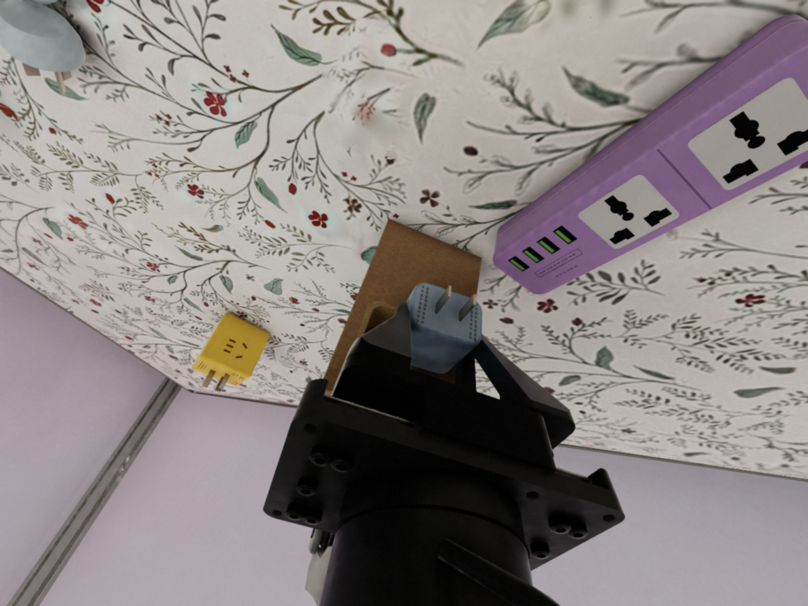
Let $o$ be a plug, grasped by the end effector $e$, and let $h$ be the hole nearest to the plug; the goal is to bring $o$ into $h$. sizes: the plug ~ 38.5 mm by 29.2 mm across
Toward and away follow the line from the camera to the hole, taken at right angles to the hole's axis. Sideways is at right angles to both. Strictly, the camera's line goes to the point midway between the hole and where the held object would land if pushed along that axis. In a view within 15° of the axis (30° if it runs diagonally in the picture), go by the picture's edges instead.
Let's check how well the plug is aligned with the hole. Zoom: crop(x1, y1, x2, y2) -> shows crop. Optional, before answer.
crop(360, 260, 530, 430)
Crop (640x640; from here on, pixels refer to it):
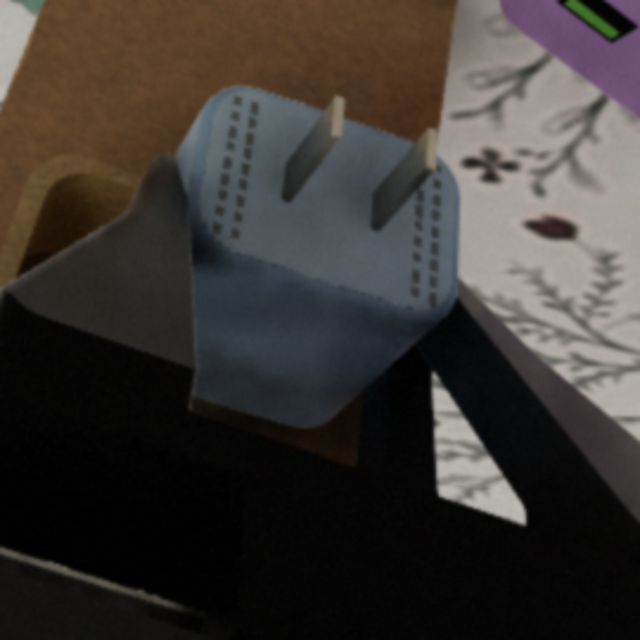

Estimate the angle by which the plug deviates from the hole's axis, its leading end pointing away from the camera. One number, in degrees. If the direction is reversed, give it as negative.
-1

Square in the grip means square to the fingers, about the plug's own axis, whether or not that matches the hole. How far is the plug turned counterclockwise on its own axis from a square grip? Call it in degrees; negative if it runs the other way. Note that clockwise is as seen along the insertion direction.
2

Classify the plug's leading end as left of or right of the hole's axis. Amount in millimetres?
right, 14.1 mm

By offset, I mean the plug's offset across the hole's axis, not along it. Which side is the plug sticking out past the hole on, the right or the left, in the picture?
right

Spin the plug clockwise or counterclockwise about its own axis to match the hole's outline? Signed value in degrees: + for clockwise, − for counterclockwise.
5

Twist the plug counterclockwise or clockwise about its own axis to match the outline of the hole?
clockwise
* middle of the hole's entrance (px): (149, 279)
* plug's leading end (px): (228, 323)
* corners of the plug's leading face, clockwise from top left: (128, 210), (348, 280), (334, 443), (95, 372)
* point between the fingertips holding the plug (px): (281, 235)
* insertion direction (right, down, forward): [-0.30, 0.53, 0.80]
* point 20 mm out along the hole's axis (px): (189, 216)

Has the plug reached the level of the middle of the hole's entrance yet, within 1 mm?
yes
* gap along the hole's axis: 0.4 mm
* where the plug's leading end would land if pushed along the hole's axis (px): (227, 325)
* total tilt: 1°
